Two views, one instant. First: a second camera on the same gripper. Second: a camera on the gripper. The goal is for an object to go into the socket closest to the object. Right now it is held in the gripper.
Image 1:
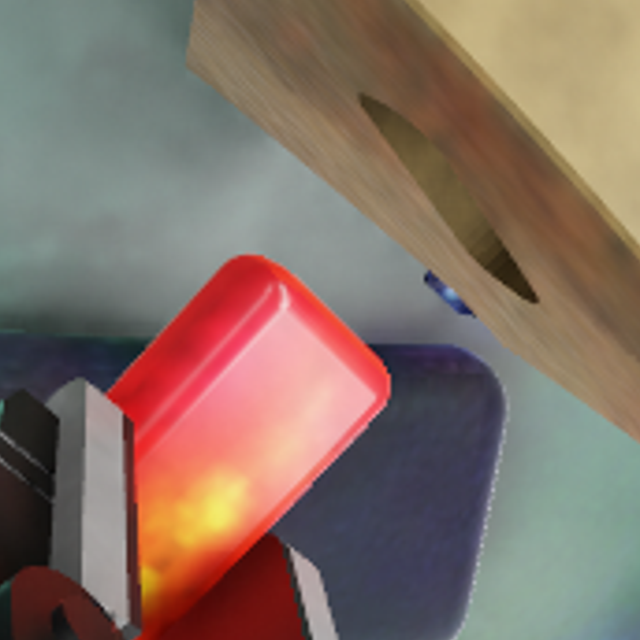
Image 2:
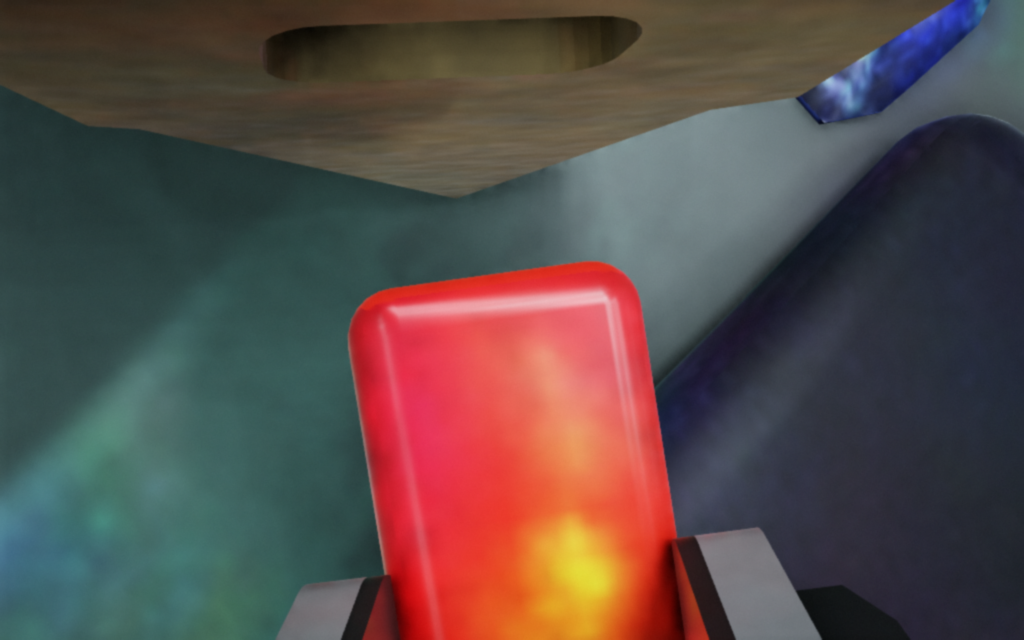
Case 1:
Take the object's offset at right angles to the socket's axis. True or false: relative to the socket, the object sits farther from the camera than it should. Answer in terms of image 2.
True
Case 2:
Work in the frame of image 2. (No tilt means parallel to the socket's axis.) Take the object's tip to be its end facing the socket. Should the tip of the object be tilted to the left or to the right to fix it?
The tip should be tilted to the right.
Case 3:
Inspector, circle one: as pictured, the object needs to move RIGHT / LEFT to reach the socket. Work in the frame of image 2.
Left
